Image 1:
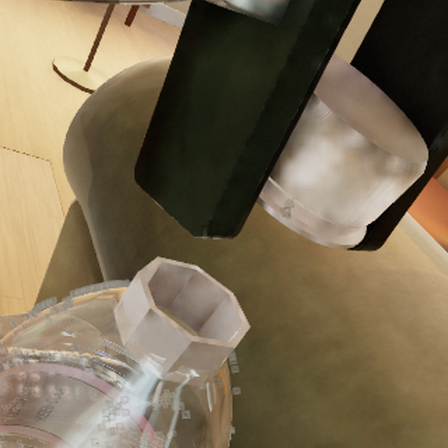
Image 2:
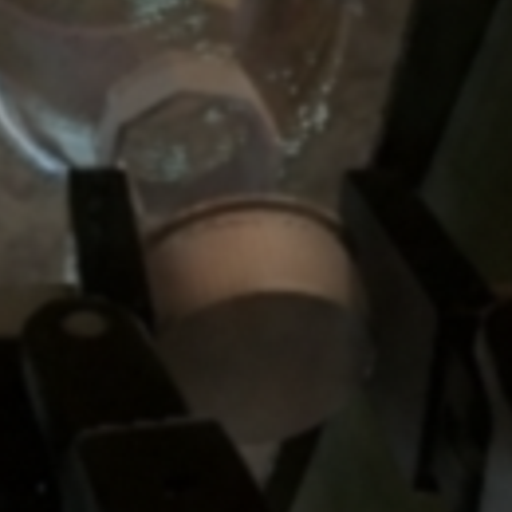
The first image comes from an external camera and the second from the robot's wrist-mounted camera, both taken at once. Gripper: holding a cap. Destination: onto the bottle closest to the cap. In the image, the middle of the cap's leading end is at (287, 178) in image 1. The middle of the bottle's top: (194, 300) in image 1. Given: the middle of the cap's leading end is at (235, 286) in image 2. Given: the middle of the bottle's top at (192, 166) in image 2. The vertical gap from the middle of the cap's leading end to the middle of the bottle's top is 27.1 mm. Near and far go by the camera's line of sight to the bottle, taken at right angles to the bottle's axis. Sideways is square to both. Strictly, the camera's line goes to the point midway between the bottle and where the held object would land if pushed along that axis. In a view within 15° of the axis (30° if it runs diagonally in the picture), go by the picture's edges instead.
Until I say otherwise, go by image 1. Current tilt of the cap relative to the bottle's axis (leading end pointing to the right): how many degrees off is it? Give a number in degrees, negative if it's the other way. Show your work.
Leading end at (287, 178)
10 mm back along its center line: (338, 124)
If it were straight, that would be at (332, 119)
The difference has a component of 7.8 px to the right
At about 6.88 px/mm, that's 7.8 / 6.88 = 1.1 mm
Its rear end leans asin(1.1 / 10) = 6° that way, so its leading end points to the left
Answer: -6
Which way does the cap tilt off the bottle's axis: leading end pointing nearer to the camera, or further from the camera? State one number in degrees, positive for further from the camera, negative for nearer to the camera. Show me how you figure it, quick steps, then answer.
If it were straight, the cap would be seen about 74° from end-on
It's seen about 70° from end-on
Its rear end leans 74 - 70 = 4° nearer to the camera, so its leading end points further from the camera
Answer: +4
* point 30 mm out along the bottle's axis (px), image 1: (299, 163)
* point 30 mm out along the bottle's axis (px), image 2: (235, 304)
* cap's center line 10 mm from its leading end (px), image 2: (252, 348)
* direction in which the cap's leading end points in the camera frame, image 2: [-0.07, -0.64, 0.76]
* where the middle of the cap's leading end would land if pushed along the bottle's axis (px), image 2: (196, 163)
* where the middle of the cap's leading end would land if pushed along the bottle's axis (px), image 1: (195, 298)
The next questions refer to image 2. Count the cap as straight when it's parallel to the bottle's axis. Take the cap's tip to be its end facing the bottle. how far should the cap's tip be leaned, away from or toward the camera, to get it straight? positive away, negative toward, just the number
+7°
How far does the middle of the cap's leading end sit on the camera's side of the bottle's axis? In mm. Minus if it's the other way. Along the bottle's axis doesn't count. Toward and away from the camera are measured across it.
+0.2
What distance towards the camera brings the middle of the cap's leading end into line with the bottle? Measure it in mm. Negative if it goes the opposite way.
-0.2
